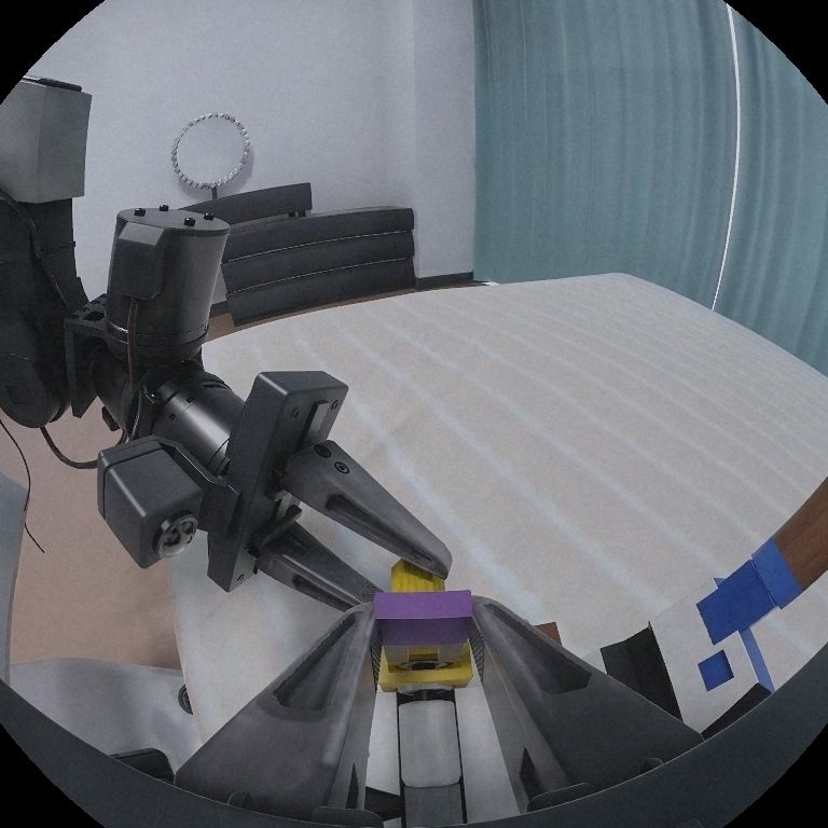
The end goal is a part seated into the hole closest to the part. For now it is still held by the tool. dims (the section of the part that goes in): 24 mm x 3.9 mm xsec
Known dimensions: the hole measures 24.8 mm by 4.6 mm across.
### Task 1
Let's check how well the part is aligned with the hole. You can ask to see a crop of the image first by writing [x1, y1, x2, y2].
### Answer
[350, 570, 490, 710]
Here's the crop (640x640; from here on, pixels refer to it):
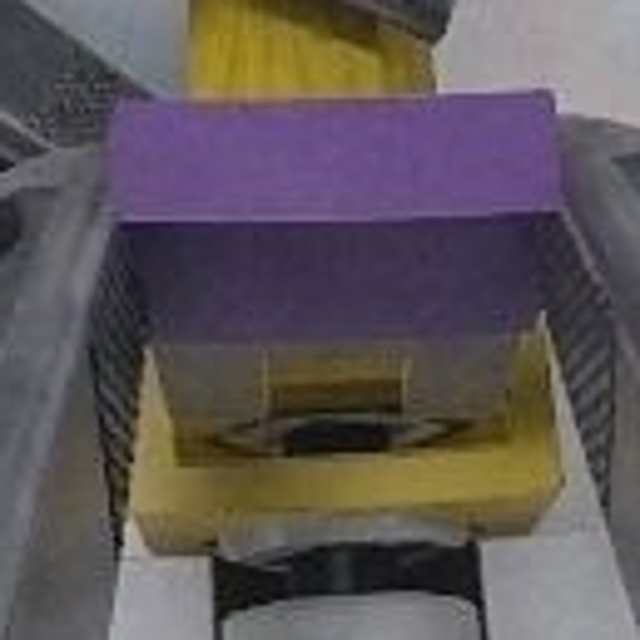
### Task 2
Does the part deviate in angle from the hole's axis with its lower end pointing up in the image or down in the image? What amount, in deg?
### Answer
down, 5°
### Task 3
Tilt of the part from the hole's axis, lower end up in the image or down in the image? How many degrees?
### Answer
down, 5°
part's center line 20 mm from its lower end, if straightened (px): [339, 336]
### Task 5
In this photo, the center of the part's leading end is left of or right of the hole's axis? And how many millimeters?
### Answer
left, 0.4 mm
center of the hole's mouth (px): [341, 421]
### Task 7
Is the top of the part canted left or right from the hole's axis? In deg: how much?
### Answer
left, 1°
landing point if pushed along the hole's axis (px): [335, 417]
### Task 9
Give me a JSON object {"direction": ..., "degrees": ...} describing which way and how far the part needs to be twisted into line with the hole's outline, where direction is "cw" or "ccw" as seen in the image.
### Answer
{"direction": "ccw", "degrees": 2}
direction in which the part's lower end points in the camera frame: [0.02, 0.86, 0.52]
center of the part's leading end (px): [335, 410]
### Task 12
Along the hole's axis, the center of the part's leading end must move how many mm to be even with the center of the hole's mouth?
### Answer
Hard to tell from nearly end-on: probably 0 to 8 mm. A look from the side would help.
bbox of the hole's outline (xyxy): [174, 371, 511, 465]
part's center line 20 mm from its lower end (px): [336, 313]
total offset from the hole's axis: 0.5 mm
